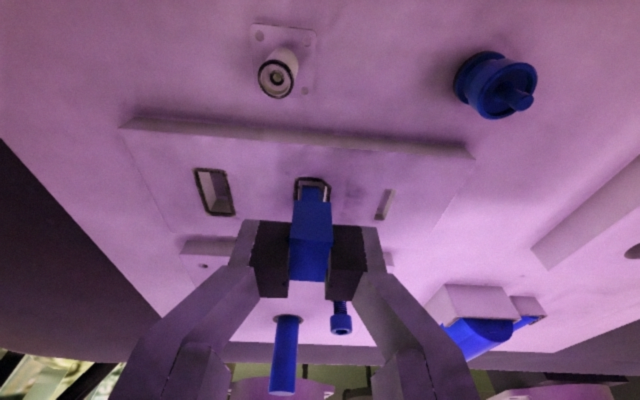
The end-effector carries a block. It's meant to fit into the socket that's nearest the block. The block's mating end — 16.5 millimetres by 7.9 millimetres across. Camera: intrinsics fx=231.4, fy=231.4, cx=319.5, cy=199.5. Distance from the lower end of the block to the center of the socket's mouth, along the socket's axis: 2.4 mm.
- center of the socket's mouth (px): [311, 201]
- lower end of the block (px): [311, 202]
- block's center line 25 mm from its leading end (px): [308, 259]
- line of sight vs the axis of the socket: 42.4°
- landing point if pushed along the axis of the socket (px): [311, 198]

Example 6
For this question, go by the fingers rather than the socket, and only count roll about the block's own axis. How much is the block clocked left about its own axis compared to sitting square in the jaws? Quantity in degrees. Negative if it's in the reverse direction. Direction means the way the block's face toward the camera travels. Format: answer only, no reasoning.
-1.2

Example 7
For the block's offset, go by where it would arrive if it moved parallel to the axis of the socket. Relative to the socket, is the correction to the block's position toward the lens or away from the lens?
Away from the lens

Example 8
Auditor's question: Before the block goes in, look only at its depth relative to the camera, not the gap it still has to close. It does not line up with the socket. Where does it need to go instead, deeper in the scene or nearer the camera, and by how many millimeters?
Deeper in the scene, 1.8 mm
